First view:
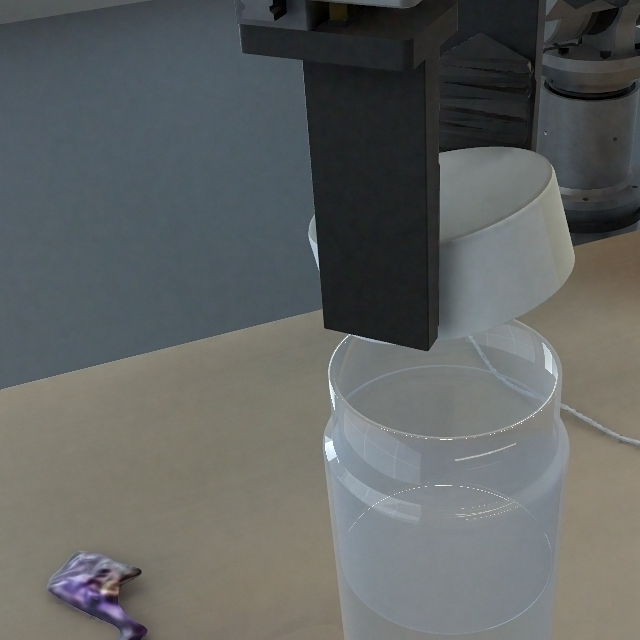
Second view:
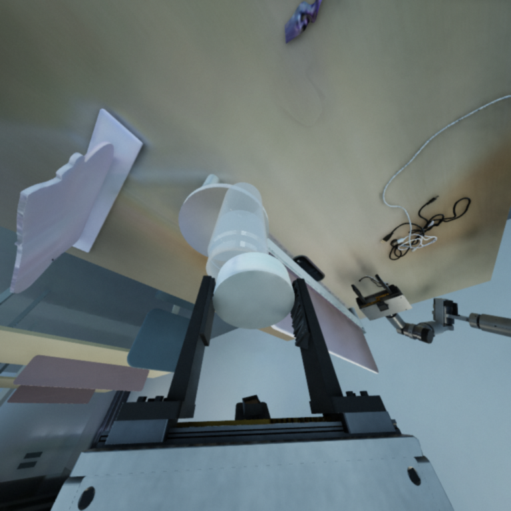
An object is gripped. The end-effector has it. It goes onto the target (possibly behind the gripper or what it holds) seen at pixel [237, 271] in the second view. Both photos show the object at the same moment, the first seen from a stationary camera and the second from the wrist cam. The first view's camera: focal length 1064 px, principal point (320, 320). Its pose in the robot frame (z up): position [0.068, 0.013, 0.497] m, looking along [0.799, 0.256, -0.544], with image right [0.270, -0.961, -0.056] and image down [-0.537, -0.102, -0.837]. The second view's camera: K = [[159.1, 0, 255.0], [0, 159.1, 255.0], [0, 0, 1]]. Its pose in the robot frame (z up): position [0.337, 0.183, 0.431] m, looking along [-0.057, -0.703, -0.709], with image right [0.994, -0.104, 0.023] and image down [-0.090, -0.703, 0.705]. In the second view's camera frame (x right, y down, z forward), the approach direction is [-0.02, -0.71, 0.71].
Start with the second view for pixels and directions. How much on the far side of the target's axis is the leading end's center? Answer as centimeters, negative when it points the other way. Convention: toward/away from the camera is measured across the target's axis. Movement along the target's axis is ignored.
-0.41
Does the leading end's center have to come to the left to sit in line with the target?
yes
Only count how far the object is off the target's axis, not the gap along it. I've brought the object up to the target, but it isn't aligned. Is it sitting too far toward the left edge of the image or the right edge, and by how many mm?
The right edge, 16.9 mm
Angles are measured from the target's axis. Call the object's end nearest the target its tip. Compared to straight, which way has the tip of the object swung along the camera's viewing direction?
Away from the camera
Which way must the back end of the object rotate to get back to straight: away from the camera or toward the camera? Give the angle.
Away from the camera, 15°
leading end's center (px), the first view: (451, 281)
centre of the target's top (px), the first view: (443, 366)
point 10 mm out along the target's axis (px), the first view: (444, 336)
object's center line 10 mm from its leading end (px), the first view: (442, 249)
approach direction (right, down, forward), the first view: [0.06, 0.84, 0.54]
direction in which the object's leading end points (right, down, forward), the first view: [0.28, 0.86, 0.43]
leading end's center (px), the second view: (253, 283)
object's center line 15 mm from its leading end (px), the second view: (253, 293)
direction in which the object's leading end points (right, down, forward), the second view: [-0.04, -0.50, 0.86]
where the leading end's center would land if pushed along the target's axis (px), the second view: (253, 269)
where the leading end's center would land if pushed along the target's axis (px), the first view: (450, 331)
